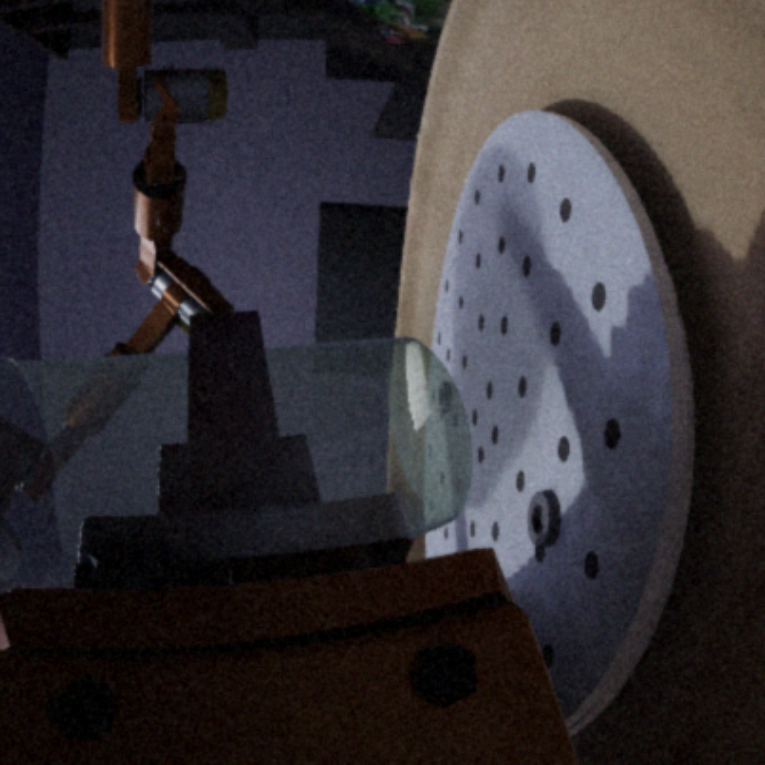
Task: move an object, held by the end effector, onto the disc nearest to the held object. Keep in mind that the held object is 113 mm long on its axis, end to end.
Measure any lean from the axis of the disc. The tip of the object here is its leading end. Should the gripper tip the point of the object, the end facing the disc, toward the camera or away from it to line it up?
Toward the camera
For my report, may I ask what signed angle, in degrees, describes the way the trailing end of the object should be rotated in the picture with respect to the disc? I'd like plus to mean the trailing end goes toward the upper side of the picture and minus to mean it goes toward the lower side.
+14°
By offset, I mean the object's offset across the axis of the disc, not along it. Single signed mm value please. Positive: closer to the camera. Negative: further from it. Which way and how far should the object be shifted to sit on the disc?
9.3
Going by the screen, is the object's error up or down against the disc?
The error is down on the screen.
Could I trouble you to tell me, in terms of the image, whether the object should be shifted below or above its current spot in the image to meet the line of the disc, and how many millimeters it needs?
Above, 1.2 mm
